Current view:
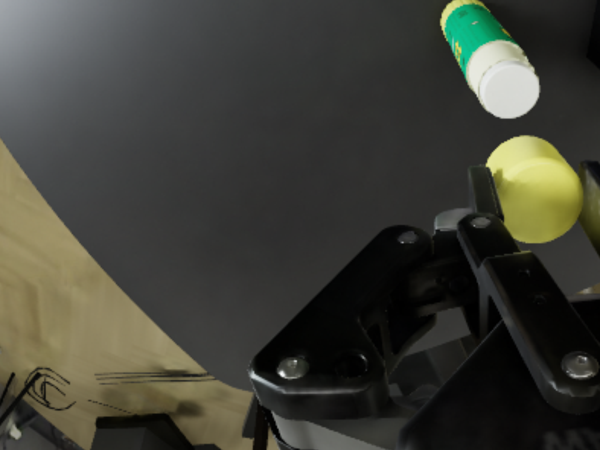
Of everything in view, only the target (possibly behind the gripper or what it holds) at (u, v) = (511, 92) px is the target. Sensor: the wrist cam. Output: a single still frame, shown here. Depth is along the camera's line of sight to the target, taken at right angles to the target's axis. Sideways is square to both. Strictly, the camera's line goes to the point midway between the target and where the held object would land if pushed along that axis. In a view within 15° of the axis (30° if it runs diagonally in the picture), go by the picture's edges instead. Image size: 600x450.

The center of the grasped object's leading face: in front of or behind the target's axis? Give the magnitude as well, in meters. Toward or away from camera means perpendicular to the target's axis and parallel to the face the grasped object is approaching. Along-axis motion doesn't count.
behind, 0.0160 m

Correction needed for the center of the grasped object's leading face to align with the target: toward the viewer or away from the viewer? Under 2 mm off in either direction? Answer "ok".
toward

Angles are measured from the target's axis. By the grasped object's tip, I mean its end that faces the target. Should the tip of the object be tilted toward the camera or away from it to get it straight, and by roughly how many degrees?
Toward the camera, 16°

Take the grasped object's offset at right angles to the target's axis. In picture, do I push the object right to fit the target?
Yes

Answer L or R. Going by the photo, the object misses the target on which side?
L
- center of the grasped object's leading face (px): [524, 175]
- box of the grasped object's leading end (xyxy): [484, 136, 563, 212]
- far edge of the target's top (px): [524, 115]
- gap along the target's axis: 0.0322 m
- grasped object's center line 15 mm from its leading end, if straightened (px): [535, 198]
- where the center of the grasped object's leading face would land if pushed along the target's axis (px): [504, 134]
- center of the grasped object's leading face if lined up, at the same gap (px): [534, 129]
